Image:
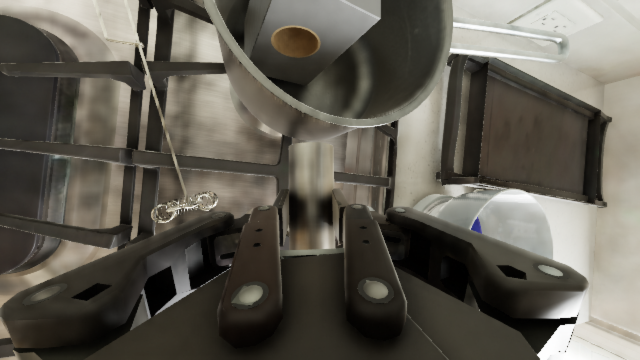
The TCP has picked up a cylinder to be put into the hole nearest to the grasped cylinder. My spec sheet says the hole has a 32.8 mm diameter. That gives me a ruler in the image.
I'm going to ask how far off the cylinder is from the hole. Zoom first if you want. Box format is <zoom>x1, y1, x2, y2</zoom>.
<zoom>180, 0, 510, 330</zoom>
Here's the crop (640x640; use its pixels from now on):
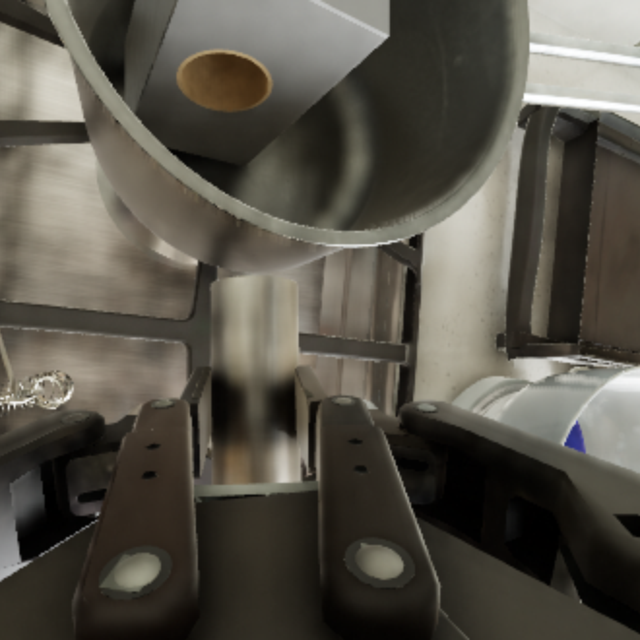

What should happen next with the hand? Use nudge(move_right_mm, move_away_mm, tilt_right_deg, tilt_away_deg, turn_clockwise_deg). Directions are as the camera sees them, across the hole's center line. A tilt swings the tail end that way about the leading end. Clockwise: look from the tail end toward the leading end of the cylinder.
nudge(-10.9, 9.9, -1, 3, 0)
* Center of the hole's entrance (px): (225, 84)
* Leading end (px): (254, 285)
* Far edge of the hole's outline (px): (226, 109)
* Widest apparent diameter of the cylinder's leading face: 87 px
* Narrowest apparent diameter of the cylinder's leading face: 18 px
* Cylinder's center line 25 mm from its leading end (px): (255, 355)
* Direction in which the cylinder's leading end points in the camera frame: [-0.01, -1.00, 0.04]
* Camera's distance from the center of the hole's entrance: 18.3 cm
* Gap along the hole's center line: 77 mm
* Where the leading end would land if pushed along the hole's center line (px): (254, 68)
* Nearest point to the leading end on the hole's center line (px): (224, 288)
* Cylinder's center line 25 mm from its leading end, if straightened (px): (254, 355)
